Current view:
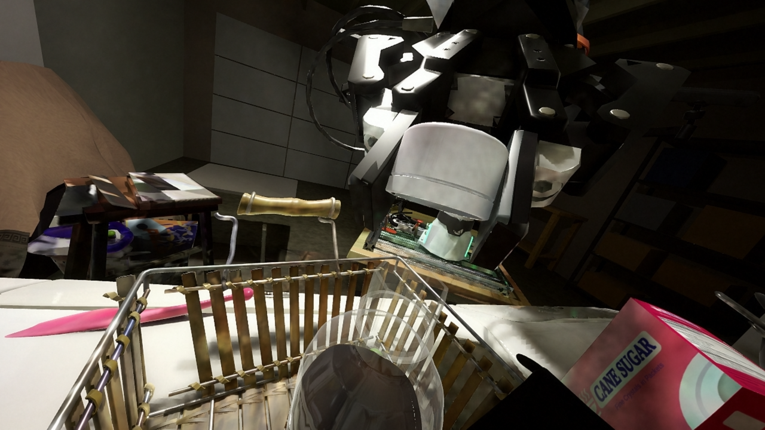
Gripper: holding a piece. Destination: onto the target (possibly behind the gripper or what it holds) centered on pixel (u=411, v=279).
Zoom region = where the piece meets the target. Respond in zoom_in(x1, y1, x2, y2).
zoom_in(260, 100, 550, 390)
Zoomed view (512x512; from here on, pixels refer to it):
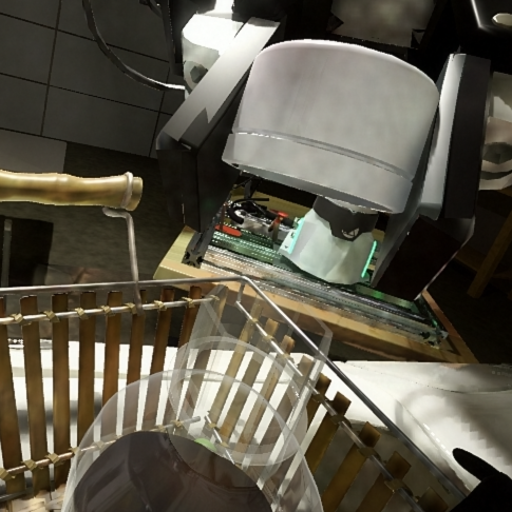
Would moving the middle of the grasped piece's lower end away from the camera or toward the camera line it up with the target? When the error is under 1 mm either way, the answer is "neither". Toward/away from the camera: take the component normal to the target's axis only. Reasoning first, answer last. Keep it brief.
Bottom at (307,187), target at (267,316)
Gap along the axis ≈ 27.2 mm
Pushed straight on, it lands at (258,320)
Its miss has a component of 7.5 px toward the camera
Scale that way ≈ 2.73 px/mm
Offset = 7.5 / 2.73 = 2.7 mm
Final answer: Away
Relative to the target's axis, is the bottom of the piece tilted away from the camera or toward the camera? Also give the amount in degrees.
15° toward
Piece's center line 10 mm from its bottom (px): (325,130)
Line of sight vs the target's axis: 60°
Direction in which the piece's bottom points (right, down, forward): [-0.30, 0.95, 0.04]
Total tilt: 15°
